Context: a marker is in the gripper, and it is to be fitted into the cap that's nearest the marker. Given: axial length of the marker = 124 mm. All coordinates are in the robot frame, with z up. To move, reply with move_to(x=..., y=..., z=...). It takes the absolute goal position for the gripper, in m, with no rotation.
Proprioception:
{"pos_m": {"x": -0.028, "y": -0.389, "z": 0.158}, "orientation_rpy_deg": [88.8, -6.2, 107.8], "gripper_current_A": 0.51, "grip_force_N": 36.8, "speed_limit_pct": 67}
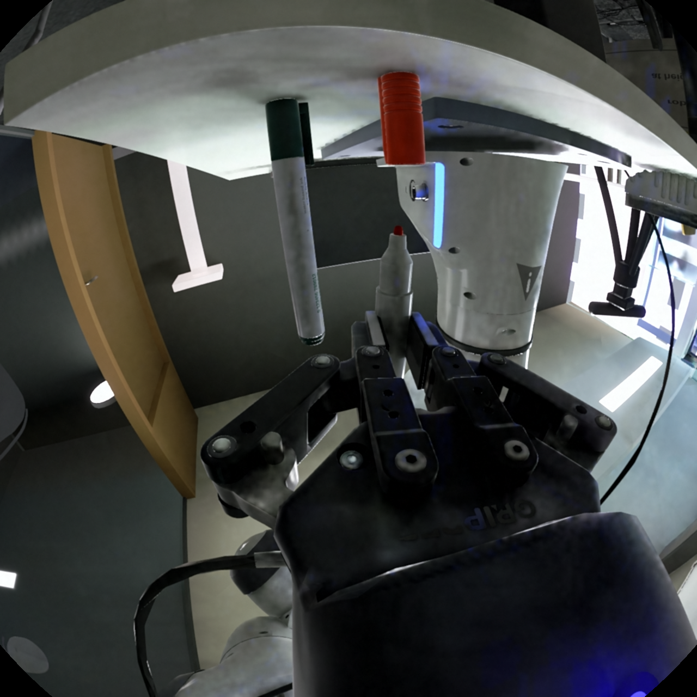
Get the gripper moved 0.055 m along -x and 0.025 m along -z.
move_to(x=-0.083, y=-0.389, z=0.133)
